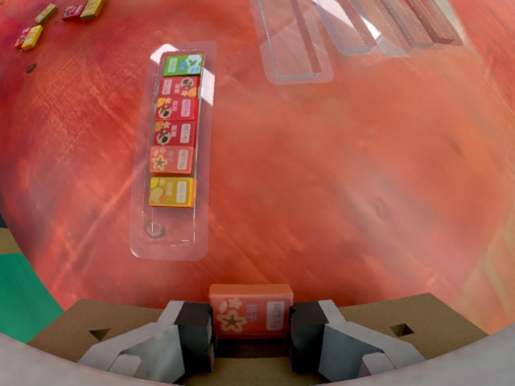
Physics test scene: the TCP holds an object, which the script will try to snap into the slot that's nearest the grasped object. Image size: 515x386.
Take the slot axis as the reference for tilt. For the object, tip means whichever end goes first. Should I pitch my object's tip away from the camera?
No.

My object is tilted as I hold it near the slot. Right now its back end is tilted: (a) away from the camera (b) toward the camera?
b
